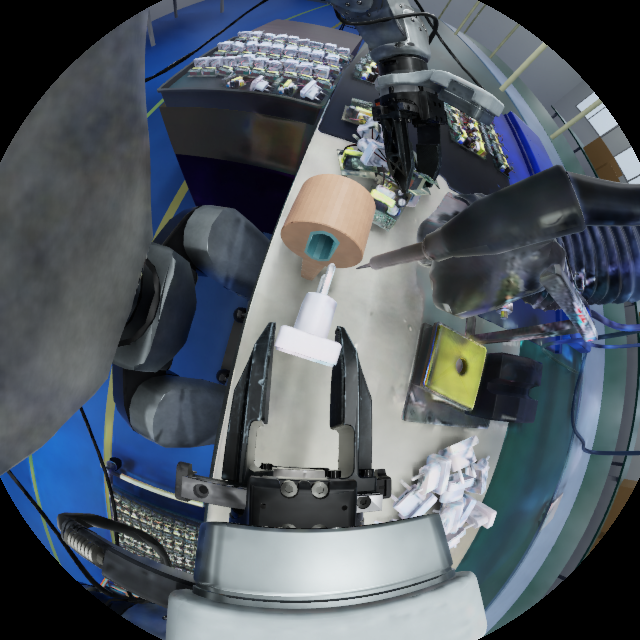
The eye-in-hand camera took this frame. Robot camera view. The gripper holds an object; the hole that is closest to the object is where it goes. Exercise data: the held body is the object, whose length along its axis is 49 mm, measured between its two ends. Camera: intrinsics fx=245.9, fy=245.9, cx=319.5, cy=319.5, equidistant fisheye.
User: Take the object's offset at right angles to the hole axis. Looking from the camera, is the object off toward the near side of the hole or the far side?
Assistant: Near side
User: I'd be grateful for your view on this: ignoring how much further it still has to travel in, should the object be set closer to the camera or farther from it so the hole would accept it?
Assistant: farther
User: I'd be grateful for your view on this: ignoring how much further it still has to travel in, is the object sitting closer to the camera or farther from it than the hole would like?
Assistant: closer
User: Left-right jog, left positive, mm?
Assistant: 9.0 mm
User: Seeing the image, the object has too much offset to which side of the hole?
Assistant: The right
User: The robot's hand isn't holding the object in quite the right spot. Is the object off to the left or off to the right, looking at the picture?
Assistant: It's off to the right.
